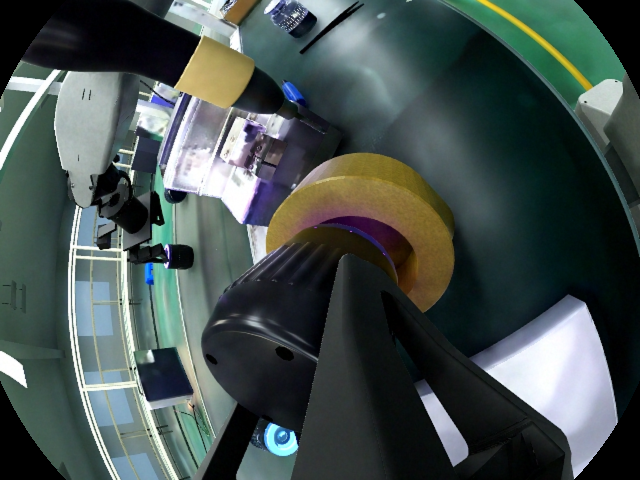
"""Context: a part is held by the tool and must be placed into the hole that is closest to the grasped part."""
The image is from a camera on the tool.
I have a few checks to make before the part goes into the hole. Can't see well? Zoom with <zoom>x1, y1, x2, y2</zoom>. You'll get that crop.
<zoom>200, 150, 510, 460</zoom>
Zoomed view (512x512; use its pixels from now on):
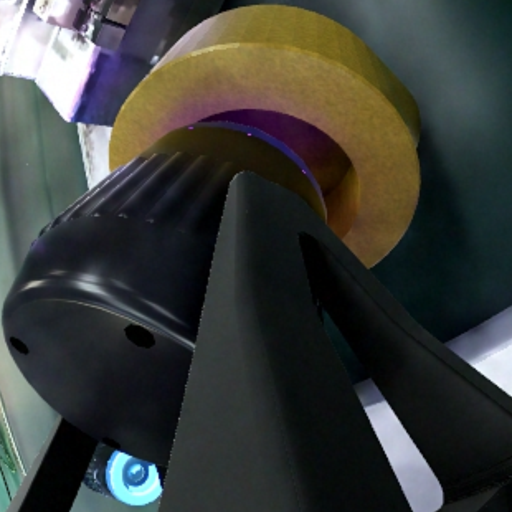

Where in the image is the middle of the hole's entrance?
[257, 199]

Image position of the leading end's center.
[224, 216]

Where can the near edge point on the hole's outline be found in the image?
[281, 112]

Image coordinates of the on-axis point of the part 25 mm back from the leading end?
[197, 269]

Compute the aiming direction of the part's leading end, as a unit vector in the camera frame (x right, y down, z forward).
[0.31, -0.35, 0.89]

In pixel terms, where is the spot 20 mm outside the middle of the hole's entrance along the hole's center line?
[246, 250]

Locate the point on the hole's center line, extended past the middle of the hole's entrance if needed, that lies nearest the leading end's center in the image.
[253, 218]

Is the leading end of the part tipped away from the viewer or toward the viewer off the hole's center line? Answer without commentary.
Away

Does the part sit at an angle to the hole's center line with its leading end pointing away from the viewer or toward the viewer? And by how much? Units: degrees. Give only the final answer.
12° away

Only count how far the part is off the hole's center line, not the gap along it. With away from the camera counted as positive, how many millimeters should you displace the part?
-2 mm

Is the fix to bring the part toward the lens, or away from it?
Toward the lens, 2 mm.

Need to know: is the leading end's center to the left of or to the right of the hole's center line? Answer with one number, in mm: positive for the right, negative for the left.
-8

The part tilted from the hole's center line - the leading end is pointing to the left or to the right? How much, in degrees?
5° right

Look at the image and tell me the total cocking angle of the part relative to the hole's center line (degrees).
13
